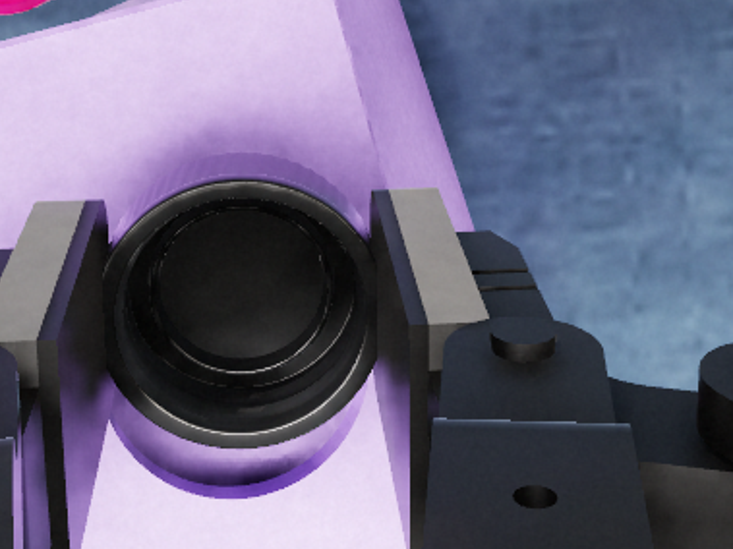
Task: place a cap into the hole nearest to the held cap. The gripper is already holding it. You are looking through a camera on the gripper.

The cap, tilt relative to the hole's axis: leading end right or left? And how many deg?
Right, 4 deg
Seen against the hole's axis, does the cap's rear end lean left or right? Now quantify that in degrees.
Left, 4 deg
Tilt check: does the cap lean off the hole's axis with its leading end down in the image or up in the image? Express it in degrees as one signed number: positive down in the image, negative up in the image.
-17
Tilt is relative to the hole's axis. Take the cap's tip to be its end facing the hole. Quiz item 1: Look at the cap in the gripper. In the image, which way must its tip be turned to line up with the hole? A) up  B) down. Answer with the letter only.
B
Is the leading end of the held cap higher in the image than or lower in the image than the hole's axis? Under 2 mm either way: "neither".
Higher
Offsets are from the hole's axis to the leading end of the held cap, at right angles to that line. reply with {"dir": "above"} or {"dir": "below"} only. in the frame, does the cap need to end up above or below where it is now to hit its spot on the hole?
{"dir": "below"}
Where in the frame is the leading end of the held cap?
[241, 278]
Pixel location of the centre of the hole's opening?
[235, 361]
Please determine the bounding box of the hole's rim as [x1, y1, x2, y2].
[98, 225, 369, 498]
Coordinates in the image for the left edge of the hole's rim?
[97, 364]
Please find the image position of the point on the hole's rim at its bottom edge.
[234, 499]
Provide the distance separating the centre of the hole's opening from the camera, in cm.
17.1 cm
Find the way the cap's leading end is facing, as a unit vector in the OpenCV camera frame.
[-0.07, -0.23, 0.97]
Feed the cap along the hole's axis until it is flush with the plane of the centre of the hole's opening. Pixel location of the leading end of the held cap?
[238, 273]
